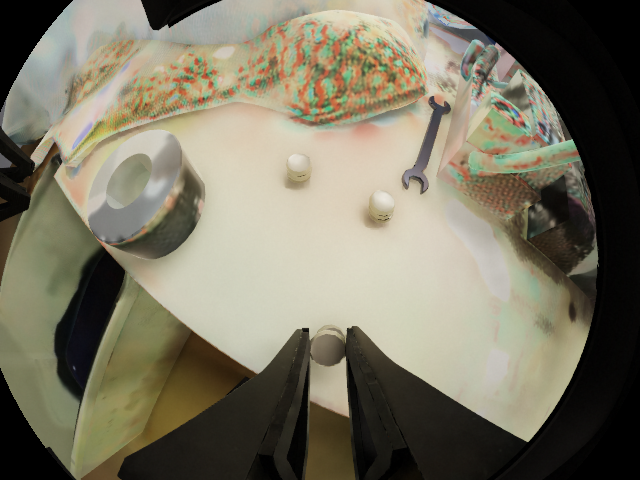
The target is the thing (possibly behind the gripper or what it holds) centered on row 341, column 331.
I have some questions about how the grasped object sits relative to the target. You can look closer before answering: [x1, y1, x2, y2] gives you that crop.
[300, 290, 400, 390]
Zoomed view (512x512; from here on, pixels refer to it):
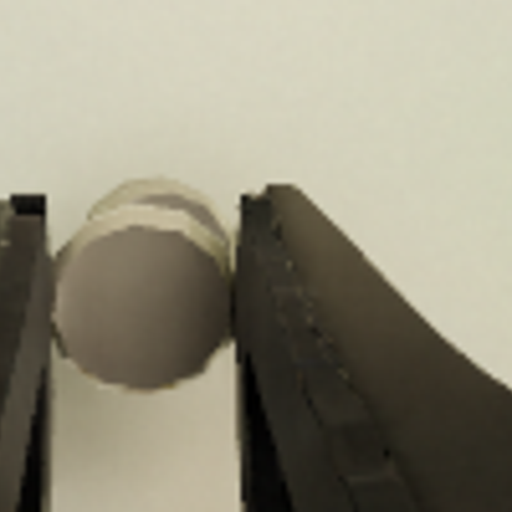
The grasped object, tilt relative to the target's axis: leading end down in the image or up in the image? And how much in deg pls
Hard to tell from this view: somewhere between 26.0° up and 2.0° down. A closer look or another angle would help.
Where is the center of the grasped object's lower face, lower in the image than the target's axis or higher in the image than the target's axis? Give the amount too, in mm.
0 mm
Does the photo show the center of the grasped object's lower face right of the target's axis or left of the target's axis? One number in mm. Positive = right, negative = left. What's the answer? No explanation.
-4
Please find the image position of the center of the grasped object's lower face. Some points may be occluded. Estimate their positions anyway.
[141, 294]
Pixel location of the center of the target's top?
[163, 261]
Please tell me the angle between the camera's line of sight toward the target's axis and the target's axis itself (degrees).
9.1°
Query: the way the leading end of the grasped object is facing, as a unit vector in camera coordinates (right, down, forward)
[0.02, 0.19, 0.98]
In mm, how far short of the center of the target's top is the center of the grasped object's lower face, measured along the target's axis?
Hard to tell from nearly end-on: about 18 to 32 mm. A look from the side would settle it.
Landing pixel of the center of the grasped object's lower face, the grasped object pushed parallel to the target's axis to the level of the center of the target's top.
[124, 263]
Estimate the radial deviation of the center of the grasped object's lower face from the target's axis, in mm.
4 mm
